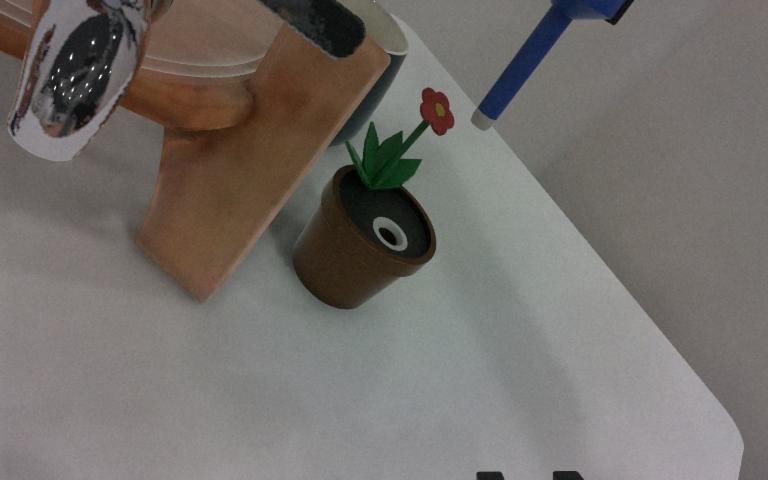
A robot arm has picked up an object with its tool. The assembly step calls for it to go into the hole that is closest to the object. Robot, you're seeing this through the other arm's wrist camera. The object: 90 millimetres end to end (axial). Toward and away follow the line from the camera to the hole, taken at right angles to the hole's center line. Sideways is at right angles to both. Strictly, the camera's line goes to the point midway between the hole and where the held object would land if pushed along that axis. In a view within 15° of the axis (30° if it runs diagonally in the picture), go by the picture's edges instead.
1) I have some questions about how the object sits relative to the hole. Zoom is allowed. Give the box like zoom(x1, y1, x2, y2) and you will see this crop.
zoom(340, 0, 630, 290)
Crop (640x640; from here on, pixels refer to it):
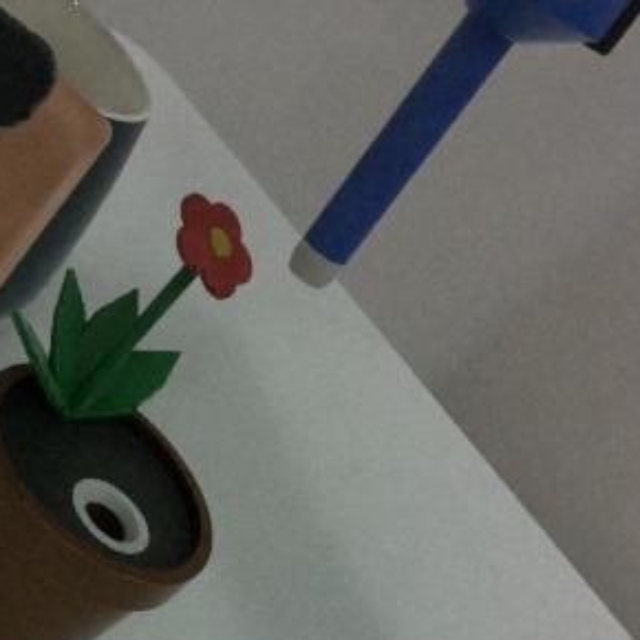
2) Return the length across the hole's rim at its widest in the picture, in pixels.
65 px
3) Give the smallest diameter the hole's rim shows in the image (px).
34 px
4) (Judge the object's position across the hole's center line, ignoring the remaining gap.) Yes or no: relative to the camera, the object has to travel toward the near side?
Yes
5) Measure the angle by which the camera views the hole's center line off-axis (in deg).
58°
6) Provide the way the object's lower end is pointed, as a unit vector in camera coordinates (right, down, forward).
[-0.49, 0.67, 0.55]
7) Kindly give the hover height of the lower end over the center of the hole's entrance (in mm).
70.3 mm
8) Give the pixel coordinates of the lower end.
[305, 275]
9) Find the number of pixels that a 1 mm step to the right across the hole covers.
4.3
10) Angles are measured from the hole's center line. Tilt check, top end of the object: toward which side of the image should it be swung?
Right
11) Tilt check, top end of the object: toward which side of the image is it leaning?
Left
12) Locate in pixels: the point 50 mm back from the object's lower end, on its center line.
[463, 63]
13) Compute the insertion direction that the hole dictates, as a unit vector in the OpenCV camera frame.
[-0.59, 0.60, 0.55]
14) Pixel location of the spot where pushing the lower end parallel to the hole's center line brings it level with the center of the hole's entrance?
[105, 484]
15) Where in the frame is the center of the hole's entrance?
[111, 515]
